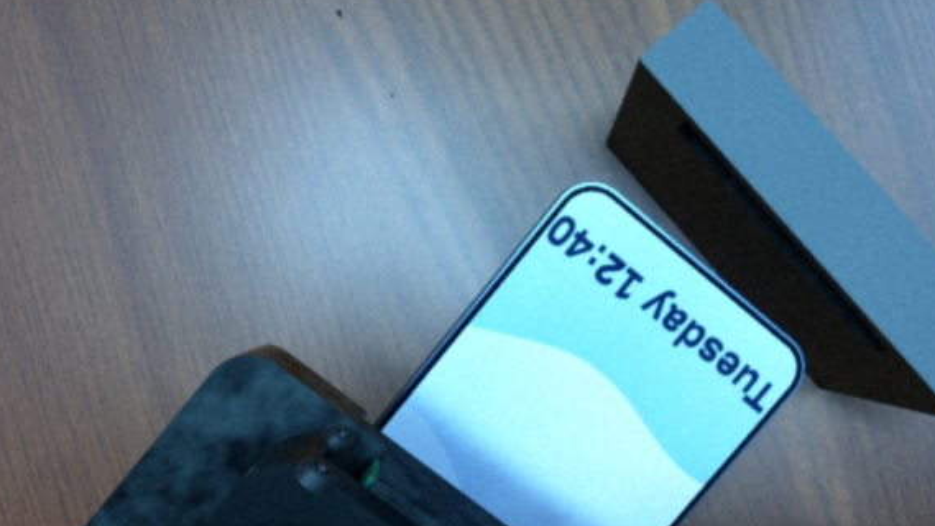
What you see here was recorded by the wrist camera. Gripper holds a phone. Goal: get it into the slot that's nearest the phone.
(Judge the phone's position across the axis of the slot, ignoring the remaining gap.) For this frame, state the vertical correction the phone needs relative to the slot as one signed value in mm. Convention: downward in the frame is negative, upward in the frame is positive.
-7.4 mm
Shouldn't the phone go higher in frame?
No
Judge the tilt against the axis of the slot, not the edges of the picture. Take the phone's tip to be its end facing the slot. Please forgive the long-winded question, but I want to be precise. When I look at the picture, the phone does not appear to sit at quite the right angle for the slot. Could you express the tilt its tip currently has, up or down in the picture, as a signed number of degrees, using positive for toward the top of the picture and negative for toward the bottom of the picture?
+9°
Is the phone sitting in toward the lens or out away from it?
in
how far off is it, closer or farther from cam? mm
closer, 9.0 mm
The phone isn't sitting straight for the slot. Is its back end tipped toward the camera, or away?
Away
